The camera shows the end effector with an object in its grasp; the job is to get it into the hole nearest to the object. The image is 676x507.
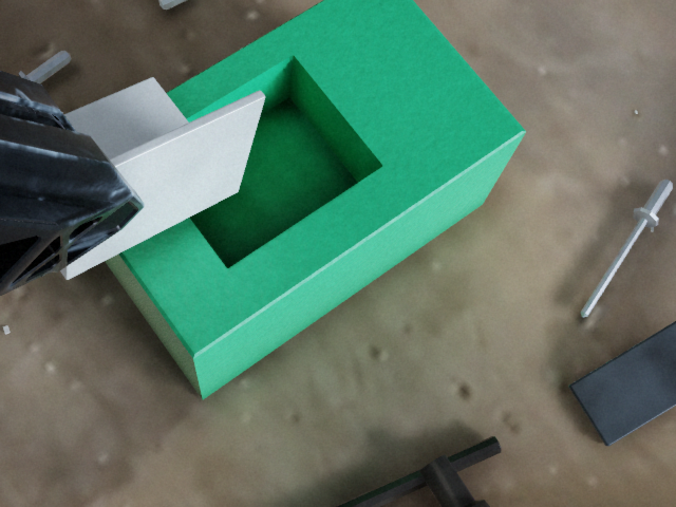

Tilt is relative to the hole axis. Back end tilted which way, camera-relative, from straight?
Away from the camera.
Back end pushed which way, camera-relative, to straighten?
Toward the camera.
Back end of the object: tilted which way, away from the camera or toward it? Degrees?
Away from the camera, 8°
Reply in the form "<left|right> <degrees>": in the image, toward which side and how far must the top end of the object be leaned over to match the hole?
left 10
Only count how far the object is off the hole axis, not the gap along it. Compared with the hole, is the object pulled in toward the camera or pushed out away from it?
Pulled in
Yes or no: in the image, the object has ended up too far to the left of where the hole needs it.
Yes
